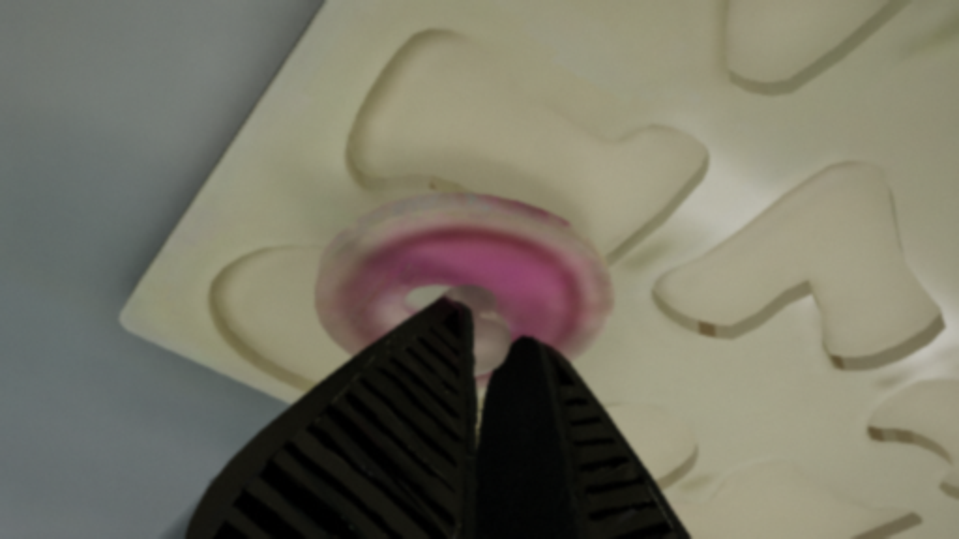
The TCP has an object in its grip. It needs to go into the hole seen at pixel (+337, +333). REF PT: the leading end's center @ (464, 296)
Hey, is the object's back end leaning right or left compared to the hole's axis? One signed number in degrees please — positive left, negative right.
-10.2
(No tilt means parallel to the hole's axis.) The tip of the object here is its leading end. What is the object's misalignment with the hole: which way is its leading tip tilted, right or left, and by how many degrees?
Left, 10.2 degrees
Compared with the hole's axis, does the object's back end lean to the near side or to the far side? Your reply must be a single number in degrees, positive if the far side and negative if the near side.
0.2
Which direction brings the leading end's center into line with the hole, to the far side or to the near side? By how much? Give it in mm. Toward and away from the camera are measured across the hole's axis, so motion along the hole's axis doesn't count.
Far side, 25.3 mm
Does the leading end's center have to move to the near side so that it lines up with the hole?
No
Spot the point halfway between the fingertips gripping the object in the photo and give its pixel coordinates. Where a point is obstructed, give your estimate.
(479, 332)
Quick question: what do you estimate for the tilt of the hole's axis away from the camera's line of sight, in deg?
52.1°
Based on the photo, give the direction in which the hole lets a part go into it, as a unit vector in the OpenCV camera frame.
[0.08, -0.72, 0.69]
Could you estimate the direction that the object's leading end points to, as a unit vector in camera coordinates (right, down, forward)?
[-0.09, -0.74, 0.66]
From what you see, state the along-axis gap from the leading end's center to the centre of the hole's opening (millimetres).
8.4 mm
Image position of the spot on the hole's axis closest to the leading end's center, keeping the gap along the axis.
(327, 371)
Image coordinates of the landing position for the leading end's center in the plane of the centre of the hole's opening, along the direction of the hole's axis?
(470, 256)
